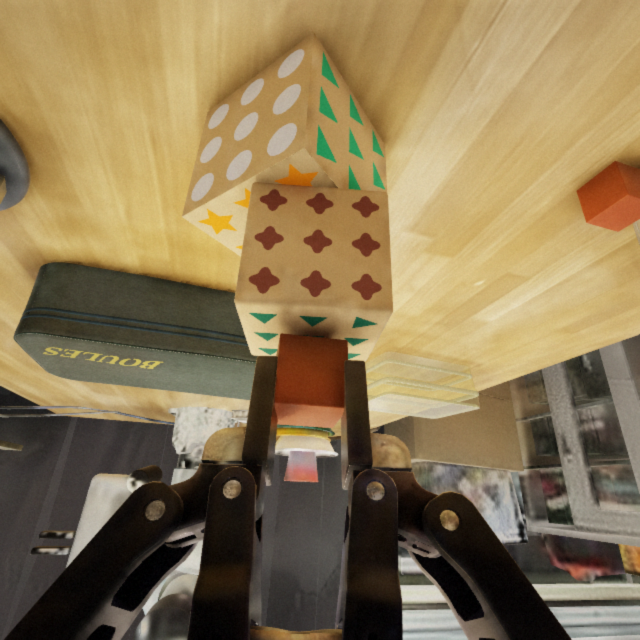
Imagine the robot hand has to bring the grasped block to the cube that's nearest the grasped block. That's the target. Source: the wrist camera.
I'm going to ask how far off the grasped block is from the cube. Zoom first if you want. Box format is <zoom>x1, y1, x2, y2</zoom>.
<zoom>100, 170, 420, 490</zoom>
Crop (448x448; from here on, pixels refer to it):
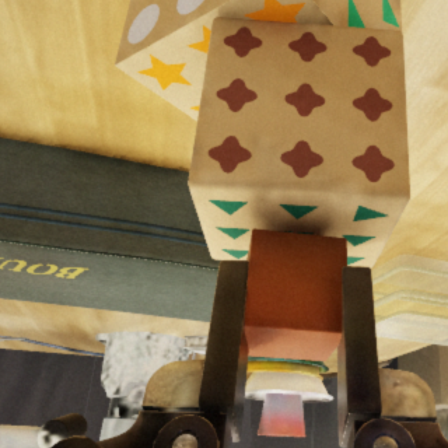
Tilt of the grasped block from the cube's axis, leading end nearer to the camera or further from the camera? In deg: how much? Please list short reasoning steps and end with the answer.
If it were straight, the grasped block would be seen about 70° from end-on
It's seen about 64° from end-on
Its rear end leans 70 - 64 = 6° nearer to the camera, so its leading end points further from the camera
Answer: 6° further
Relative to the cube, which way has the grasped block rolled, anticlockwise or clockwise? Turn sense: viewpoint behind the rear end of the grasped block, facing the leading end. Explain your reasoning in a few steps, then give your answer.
Across its leading end, its midline runs from (248, 249) to (336, 258)
Matched to the cube, that would run from (248, 252) to (337, 256)
So it's rolled about 7° clockwise
Answer: Clockwise
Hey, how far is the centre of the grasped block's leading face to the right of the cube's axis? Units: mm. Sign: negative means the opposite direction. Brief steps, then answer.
Leading end at (292, 254), cube at (295, 235)
Gap along the axis ≈ 6.0 mm
Pushed straight on, it lands at (294, 233)
Its miss has a component of 1.5 px to the left
Scale that way ≈ 3.54 px/mm
Offset = 1.5 / 3.54 = 0.4 mm
Answer: -0.4
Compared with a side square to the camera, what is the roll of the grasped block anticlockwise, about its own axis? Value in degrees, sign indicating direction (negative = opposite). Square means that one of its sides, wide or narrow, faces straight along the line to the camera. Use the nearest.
-8
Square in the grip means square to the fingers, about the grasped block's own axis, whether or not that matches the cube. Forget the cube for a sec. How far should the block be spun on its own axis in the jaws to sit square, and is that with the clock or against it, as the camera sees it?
8 degrees against the clock
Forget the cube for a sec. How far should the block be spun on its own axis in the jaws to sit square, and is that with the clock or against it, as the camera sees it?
8 degrees against the clock
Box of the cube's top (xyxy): [186, 186, 411, 270]
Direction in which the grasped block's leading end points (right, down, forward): [0.02, -0.86, 0.51]
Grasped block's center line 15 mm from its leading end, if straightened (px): (289, 307)
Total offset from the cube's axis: 1.5 mm
